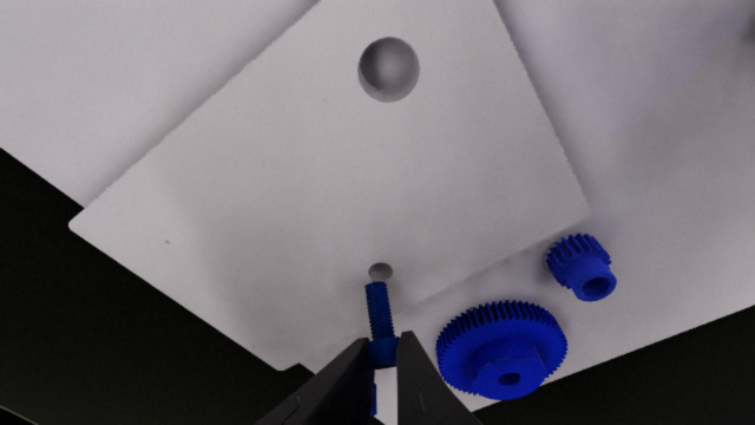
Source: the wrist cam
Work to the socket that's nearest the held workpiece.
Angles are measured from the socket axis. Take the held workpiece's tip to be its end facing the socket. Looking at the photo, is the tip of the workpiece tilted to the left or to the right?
To the left.

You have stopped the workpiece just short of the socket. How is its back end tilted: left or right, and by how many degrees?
Right, 7°

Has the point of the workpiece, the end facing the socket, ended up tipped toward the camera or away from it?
Toward the camera

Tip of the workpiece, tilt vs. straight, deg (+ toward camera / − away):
27°

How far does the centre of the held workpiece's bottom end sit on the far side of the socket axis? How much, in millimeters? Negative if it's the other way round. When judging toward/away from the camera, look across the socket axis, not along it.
0

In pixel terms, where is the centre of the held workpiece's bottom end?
(375, 285)

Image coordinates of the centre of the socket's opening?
(380, 272)

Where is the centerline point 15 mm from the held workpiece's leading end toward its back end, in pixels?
(382, 326)

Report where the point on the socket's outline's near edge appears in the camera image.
(380, 263)

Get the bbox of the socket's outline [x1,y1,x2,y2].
[368, 263, 392, 281]

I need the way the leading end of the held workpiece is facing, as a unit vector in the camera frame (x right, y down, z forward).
[-0.15, -0.86, 0.49]

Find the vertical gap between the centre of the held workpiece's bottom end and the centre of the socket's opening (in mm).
7

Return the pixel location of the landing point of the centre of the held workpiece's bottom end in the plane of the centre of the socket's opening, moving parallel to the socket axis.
(375, 273)

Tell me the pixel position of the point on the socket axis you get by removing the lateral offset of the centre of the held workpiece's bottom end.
(381, 284)
